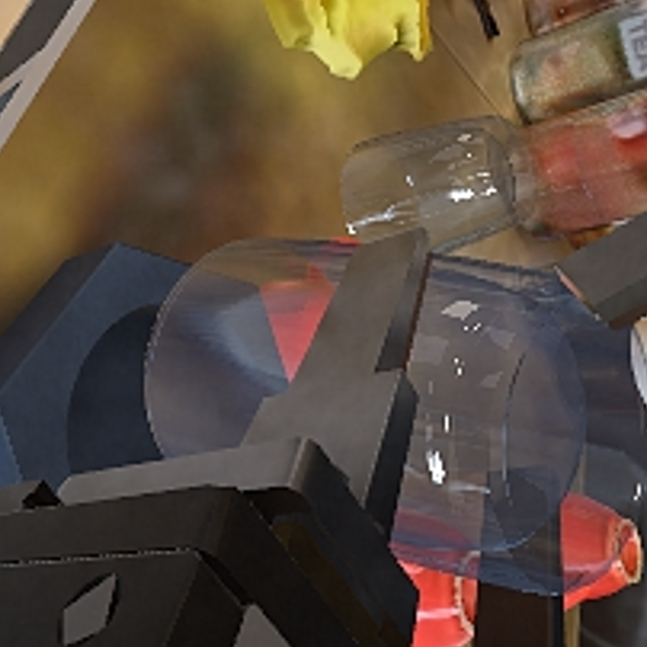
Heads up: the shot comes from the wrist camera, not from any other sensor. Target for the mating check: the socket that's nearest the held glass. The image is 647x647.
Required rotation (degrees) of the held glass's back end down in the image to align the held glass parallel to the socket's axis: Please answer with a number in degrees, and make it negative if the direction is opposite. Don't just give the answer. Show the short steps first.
Leading end at (258, 366)
50 mm back along its center line: (377, 391)
If it were straight, that would be at (394, 352)
The difference has a component of 37.9 px down in the image
At about 4.11 px/mm, that's 37.9 / 4.11 = 9.2 mm
Its back end leans asin(9.2 / 50) = 11° that way, so its leading end points up in the image
Final answer: -11

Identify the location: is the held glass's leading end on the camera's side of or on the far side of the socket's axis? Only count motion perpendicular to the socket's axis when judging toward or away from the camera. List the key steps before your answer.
Leading end at (258, 366), socket at (178, 424)
Gap along the axis ≈ 35.5 mm
Pushed straight in, it lands at (186, 374)
Its miss has a component of 9.6 px away from the camera
Scale that way ≈ 2.42 px/mm
Offset = 9.6 / 2.42 = 4.0 mm
Final answer: Far side

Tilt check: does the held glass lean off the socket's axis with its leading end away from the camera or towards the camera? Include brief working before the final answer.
If it were straight, the held glass would be seen about 44° from end-on
It's seen about 36° from end-on
Its back end leans 44 - 36 = 8° towards the camera, so its leading end points away from the camera
Final answer: Away
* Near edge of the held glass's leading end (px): (142, 367)
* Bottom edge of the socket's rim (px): (183, 556)
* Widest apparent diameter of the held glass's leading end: 263 px
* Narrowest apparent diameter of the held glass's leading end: 208 px
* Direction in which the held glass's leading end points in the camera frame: [-0.60, 0.04, 0.80]
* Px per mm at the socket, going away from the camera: 2.5
